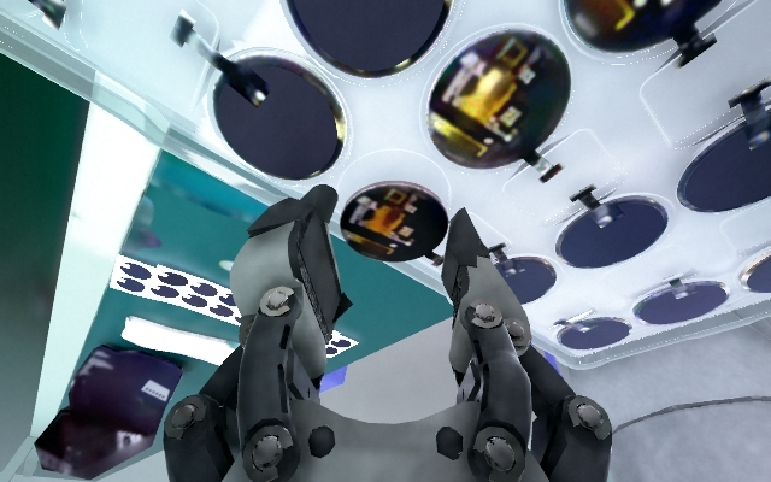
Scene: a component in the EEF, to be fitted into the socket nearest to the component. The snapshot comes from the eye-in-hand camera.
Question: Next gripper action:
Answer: Shift the component 6 mm toward the camera. Then push it straight in.
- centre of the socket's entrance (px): (393, 202)
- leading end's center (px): (393, 223)
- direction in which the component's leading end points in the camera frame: [0.01, -0.73, 0.68]
